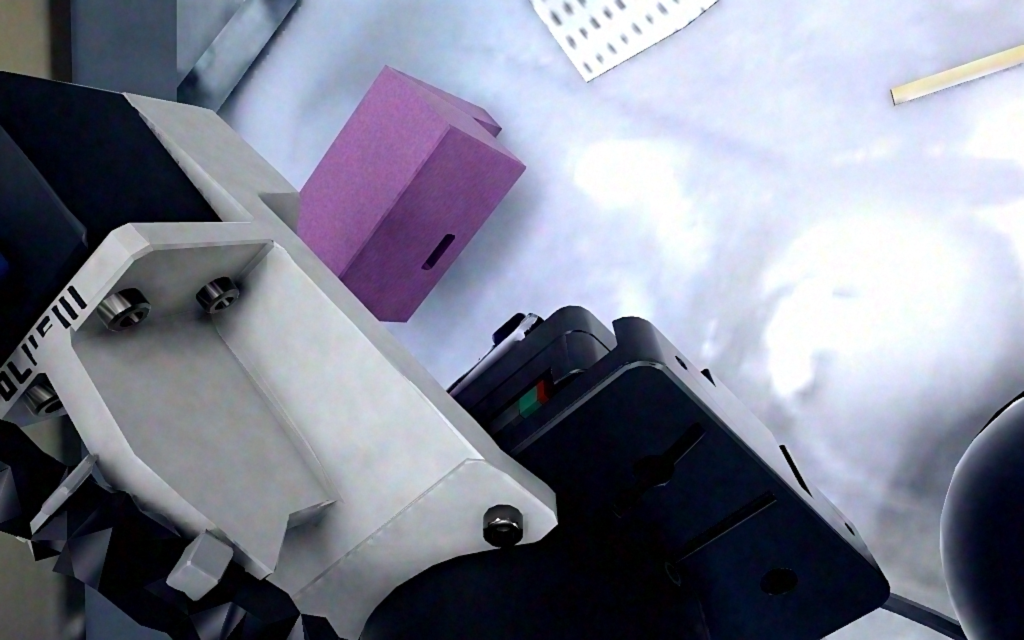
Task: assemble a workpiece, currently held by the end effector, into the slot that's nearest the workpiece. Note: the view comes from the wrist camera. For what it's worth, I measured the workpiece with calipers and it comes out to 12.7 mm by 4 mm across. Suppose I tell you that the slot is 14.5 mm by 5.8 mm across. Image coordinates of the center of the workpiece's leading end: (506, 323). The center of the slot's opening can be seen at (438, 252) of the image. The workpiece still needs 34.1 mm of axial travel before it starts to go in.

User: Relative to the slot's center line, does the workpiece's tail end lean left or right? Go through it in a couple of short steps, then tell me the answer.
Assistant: Leading end at (506, 323)
10 mm back along its center line: (525, 350)
If it were straight, that would be at (529, 346)
The difference has a component of 5.5 px left
At about 3.44 px/mm, that's 5.5 / 3.44 = 1.6 mm
Its tail end leans asin(1.6 / 10) = 9° that way, so its leading end points right
Answer: left
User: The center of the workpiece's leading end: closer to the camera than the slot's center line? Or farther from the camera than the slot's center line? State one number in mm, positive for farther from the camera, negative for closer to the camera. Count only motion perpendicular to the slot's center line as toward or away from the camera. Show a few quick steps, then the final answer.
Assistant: Leading end at (506, 323), slot at (438, 252)
Gap along the axis ≈ 34.1 mm
Pushed straight in, it lands at (435, 249)
Its miss has a component of 3.7 px closer to the camera
Scale that way ≈ 1.54 px/mm
Offset = 3.7 / 1.54 = 2.4 mm
Answer: -2.4
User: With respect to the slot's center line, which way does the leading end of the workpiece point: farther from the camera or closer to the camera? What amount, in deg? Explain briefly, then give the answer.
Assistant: If it were straight, the workpiece would be seen about 70° from end-on
It's seen about 72° from end-on
Its tail end leans 72 - 70 = 2° farther from the camera, so its leading end points closer to the camera
Answer: 2° closer
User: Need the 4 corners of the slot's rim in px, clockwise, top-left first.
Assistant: (447, 233), (456, 235), (430, 270), (419, 268)
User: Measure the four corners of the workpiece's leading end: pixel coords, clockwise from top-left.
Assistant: (488, 336), (519, 309), (525, 310), (494, 336)
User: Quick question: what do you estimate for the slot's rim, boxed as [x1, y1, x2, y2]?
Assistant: [419, 233, 456, 270]
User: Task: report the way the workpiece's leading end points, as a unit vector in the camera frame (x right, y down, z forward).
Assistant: [-0.54, -0.78, 0.31]
